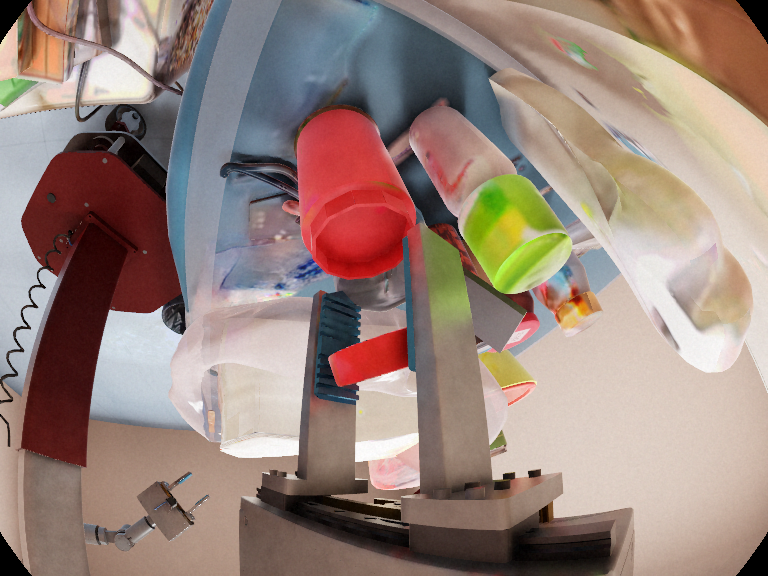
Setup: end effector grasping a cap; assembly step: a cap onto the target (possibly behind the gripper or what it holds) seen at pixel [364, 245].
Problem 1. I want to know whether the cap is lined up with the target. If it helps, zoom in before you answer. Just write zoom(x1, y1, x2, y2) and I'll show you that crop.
zoom(200, 110, 520, 430)
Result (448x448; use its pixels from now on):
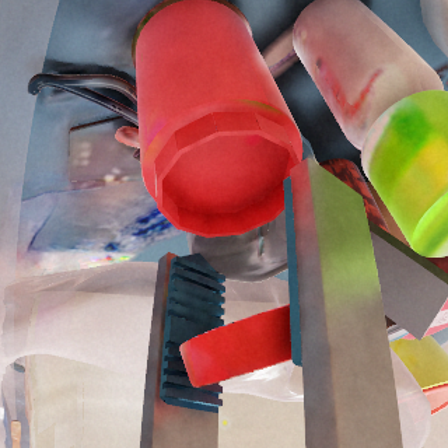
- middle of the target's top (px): [230, 189]
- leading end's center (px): [263, 320]
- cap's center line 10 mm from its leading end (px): [274, 355]
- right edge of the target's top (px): [302, 170]
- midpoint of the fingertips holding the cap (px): [250, 233]
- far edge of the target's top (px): [242, 233]
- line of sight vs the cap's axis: 85°
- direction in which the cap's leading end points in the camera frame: [-0.31, -0.92, 0.24]
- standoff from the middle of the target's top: 31.1 mm
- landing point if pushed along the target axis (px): [239, 232]
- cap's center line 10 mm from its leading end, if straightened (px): [272, 353]
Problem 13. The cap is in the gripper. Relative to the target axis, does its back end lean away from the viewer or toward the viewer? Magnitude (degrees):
21° away
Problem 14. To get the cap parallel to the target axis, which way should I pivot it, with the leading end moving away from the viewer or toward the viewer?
away
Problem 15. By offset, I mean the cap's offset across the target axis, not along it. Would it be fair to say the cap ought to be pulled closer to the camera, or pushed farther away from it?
pulled
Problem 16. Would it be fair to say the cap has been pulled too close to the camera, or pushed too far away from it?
pushed
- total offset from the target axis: 19.5 mm
